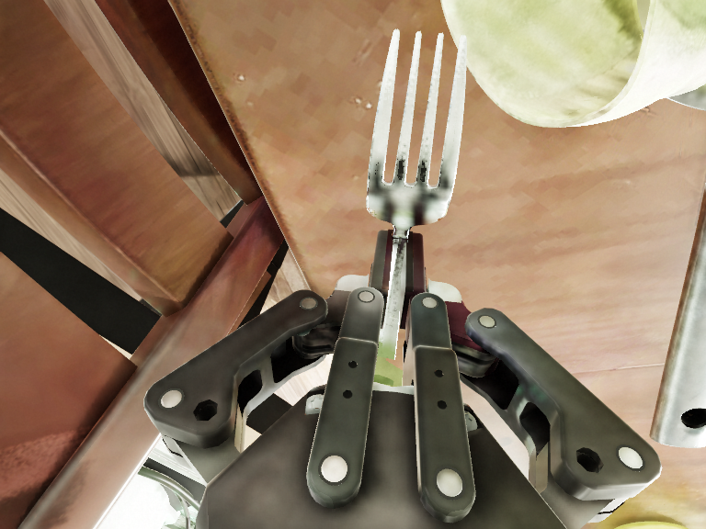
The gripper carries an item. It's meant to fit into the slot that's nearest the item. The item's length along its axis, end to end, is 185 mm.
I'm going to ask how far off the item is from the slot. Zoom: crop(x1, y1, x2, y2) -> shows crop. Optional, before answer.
crop(300, 250, 460, 410)
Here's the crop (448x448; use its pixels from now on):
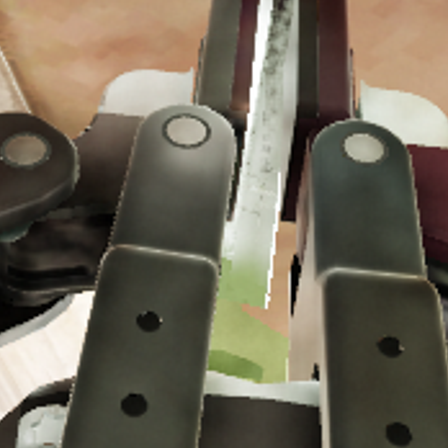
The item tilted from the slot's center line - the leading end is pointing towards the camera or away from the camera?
away
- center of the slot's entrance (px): (217, 361)
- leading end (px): (226, 299)
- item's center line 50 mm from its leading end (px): (243, 185)
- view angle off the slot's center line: 37°
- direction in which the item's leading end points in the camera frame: [-0.01, 0.60, 0.80]
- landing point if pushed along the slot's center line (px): (217, 361)
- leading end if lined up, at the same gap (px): (225, 299)
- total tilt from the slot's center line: 15°
